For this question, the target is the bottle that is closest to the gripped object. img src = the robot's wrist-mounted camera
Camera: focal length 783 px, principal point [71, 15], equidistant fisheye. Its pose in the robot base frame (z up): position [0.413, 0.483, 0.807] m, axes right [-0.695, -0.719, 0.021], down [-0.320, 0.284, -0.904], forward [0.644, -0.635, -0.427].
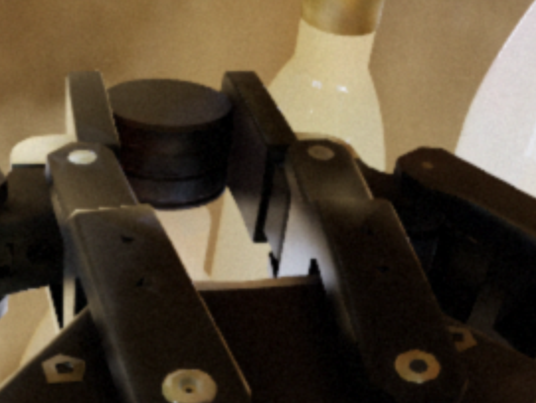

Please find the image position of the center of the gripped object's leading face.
[160, 179]
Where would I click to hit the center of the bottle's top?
[155, 216]
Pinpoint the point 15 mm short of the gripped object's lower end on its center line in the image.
[165, 117]
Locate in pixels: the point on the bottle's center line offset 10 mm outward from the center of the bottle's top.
[158, 181]
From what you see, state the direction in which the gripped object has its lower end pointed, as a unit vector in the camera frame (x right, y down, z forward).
[-0.02, 0.97, 0.26]
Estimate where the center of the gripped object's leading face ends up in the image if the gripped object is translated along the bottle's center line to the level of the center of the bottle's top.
[158, 205]
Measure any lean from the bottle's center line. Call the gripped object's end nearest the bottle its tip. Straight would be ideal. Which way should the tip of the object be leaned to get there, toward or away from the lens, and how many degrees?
Away from the lens, 10°
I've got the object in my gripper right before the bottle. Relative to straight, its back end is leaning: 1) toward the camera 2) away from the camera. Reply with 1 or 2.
2
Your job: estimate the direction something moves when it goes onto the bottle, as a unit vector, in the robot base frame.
[0.00, 0.00, -1.00]
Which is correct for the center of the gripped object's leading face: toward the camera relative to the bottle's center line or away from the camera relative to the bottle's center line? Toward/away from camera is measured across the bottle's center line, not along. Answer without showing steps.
Away
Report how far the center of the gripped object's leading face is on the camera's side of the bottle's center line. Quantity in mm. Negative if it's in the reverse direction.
-4.2
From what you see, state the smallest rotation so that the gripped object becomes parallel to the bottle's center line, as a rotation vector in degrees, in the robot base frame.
[-7, -7, 0]
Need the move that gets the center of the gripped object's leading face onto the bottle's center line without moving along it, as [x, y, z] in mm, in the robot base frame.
[-2.2, 3.6, 0.0]
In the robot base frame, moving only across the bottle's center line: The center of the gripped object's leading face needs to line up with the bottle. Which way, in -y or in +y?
+y
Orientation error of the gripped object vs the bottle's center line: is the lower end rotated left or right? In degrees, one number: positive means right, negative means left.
2
